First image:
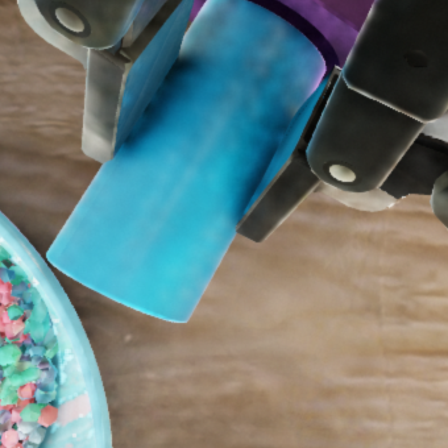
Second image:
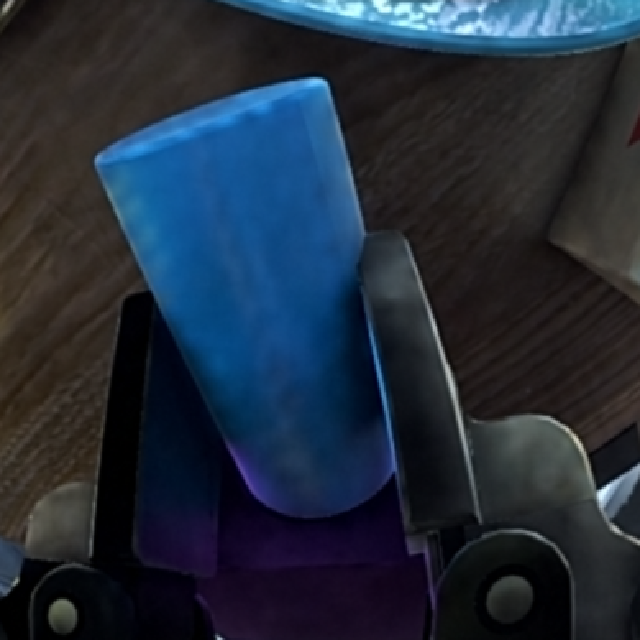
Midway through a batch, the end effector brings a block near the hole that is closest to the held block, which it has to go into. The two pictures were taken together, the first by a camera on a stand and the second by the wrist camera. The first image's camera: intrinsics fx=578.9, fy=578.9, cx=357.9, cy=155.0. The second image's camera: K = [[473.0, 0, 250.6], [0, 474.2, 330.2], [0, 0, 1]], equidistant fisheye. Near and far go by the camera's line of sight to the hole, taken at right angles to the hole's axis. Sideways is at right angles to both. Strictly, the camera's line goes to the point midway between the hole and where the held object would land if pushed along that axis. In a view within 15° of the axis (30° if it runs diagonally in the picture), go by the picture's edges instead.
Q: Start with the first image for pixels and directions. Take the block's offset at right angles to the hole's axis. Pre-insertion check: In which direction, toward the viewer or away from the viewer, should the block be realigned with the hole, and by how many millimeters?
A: Away from the viewer, 2 mm
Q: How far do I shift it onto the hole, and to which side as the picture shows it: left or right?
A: 1 mm to the right
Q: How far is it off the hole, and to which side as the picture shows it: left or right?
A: 1 mm to the left
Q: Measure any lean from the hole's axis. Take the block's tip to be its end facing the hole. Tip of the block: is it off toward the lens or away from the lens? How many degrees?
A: Toward the lens, 2.6°
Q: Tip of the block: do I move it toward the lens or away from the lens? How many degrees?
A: Away from the lens, 2.6°
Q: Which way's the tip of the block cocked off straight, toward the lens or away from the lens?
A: Toward
